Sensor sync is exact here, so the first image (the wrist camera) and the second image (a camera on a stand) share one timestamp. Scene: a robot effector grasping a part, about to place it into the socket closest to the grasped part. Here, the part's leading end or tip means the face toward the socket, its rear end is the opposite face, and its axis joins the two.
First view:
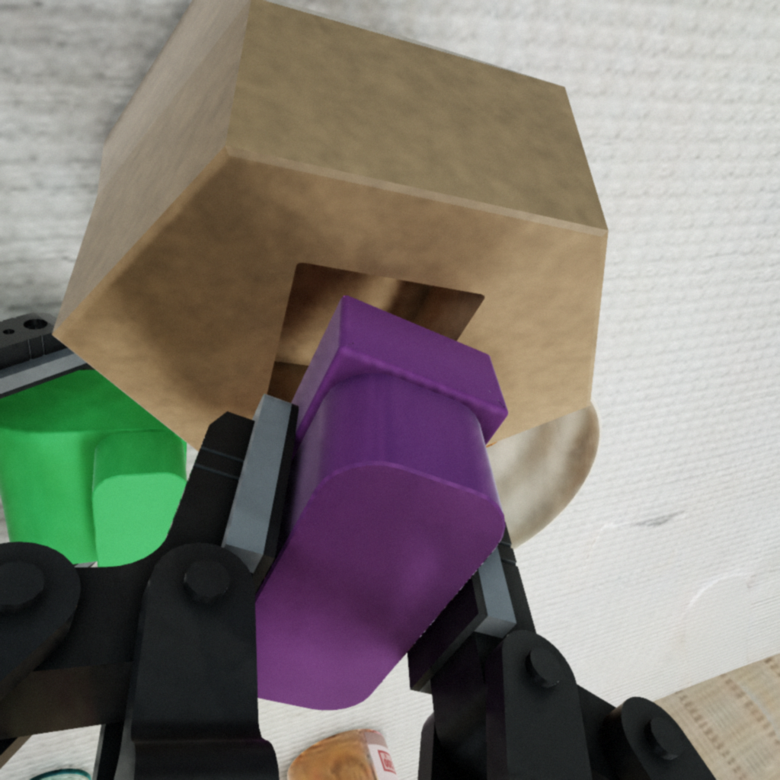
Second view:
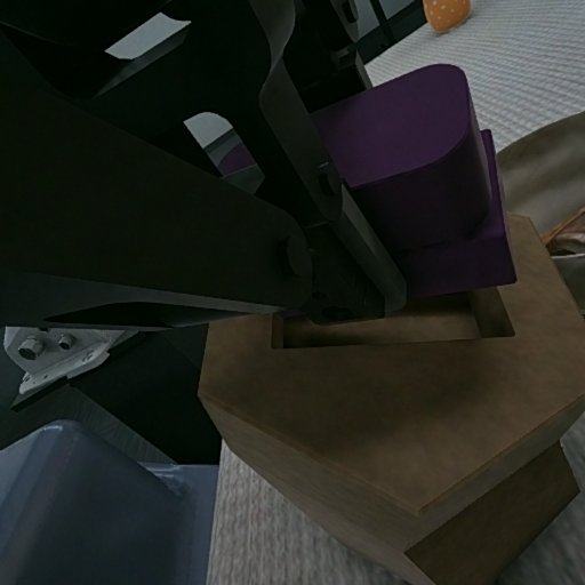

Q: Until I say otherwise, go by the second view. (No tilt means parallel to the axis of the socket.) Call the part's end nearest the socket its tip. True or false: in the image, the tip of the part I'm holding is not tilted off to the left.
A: True

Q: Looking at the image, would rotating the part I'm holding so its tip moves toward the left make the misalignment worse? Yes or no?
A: No

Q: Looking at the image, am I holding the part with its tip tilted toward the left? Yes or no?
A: No

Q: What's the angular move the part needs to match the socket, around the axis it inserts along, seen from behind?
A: 10 degrees counterclockwise

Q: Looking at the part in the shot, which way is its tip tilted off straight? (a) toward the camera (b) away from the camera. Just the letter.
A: b

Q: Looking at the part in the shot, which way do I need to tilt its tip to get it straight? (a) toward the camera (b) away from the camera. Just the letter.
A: a

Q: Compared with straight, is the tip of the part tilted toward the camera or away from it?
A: The tip is tilted 11° away from the camera.
